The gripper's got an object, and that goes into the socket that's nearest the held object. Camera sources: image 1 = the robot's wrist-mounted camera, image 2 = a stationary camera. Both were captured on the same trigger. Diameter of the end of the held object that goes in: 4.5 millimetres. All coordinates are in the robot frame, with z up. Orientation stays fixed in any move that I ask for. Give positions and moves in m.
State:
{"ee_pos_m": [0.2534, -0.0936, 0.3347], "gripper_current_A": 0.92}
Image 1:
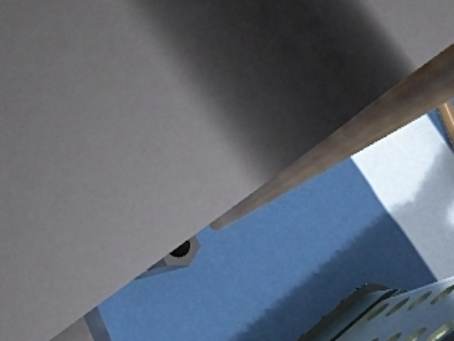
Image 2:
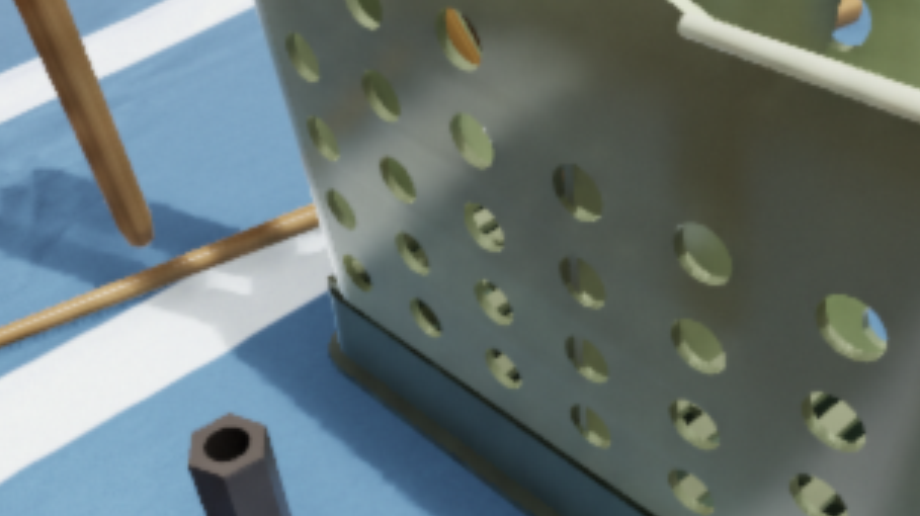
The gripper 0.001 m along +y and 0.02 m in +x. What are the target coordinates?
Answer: [0.2734, -0.0926, 0.3347]
